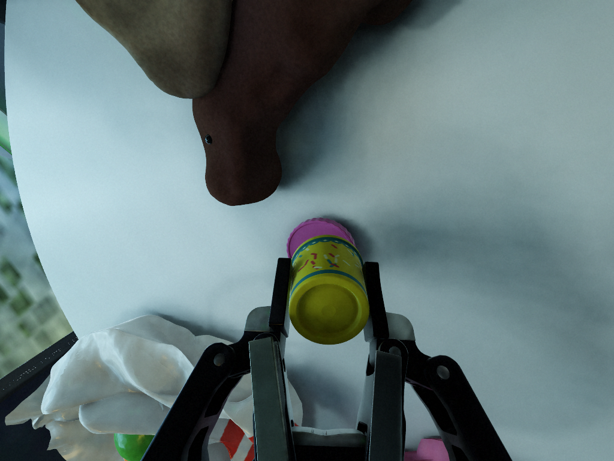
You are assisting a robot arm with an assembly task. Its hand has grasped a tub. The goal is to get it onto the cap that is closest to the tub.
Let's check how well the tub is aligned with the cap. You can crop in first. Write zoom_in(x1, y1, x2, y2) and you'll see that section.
zoom_in(230, 180, 410, 360)
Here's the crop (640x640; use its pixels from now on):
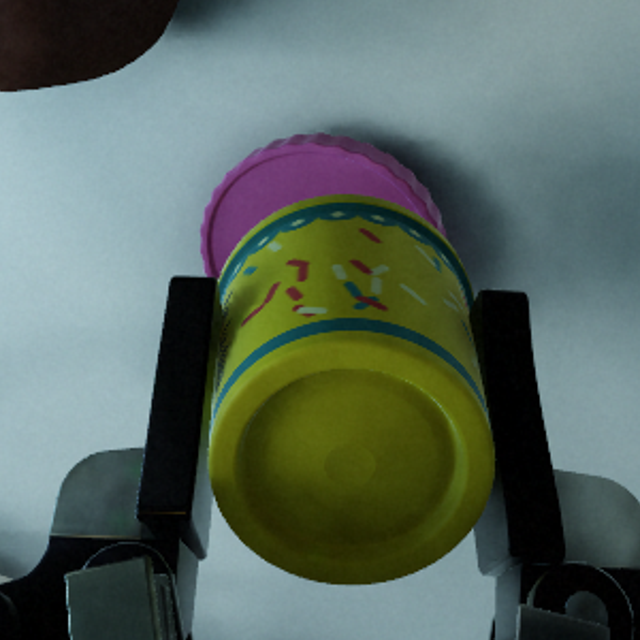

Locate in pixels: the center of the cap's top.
(318, 258)

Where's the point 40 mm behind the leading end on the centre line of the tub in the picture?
(348, 439)

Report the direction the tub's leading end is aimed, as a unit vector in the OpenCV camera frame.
[0.05, -0.28, 0.96]

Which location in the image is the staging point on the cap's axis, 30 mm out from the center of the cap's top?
(278, 336)

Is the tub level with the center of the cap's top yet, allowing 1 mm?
No

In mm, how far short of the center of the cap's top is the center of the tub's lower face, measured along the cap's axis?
22 mm

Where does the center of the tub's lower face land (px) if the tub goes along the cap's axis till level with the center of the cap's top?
(365, 256)

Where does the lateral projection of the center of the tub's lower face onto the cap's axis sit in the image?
(289, 314)

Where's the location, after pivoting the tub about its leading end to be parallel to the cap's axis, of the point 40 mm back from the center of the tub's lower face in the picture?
(281, 463)

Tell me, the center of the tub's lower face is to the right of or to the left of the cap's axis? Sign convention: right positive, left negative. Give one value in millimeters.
9

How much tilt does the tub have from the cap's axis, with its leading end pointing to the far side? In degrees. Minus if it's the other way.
12

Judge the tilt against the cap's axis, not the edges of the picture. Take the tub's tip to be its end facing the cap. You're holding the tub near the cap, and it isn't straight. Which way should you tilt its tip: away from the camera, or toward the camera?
toward

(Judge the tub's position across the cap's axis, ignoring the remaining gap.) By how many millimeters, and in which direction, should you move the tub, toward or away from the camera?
5 mm away from the camera

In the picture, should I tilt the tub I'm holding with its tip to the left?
No

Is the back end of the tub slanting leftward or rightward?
It slants rightward.

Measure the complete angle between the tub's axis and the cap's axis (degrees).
16 degrees
